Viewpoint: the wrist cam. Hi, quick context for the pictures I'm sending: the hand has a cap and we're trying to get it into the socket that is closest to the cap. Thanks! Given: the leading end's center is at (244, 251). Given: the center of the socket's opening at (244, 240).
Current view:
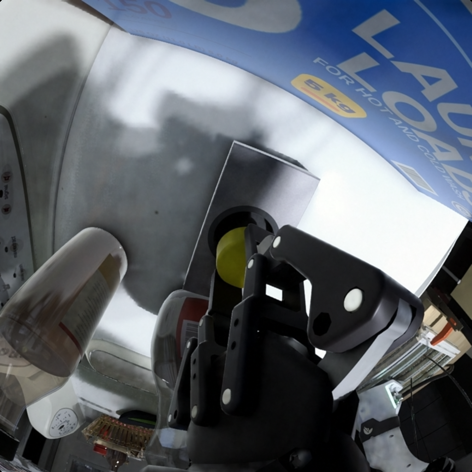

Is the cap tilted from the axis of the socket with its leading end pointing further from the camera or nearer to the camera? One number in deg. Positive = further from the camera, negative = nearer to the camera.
-2

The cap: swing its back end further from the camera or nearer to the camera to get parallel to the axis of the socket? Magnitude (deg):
2 degrees nearer

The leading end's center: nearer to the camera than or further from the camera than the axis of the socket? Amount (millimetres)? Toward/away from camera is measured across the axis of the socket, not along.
6.5 mm further

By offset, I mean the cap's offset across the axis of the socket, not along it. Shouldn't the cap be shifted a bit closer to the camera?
Yes

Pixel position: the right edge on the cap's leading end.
(272, 249)

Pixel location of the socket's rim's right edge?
(274, 237)

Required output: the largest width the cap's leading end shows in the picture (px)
56

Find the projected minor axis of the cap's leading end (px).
47

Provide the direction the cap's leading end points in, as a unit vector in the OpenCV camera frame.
[-0.03, -0.49, 0.87]

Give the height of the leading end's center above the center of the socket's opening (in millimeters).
5.4

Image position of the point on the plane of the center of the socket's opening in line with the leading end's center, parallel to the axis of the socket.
(244, 248)

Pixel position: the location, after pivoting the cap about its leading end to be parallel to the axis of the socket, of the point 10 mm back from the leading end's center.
(245, 259)
